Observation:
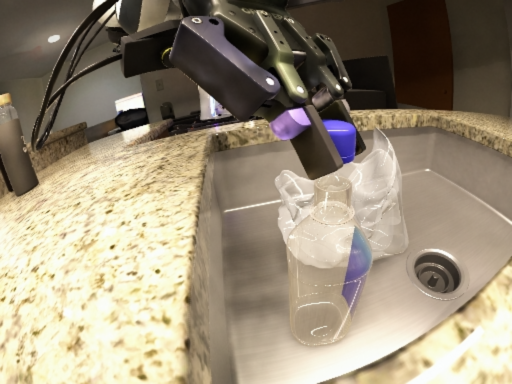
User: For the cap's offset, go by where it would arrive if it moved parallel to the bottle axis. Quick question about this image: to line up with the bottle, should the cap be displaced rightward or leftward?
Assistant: It should be displaced rightward.
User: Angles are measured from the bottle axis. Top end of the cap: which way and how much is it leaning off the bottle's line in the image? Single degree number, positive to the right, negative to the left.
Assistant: 3.4°
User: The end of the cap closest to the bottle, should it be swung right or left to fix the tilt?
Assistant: It should be swung right.
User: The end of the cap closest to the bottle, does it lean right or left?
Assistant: It leans left.
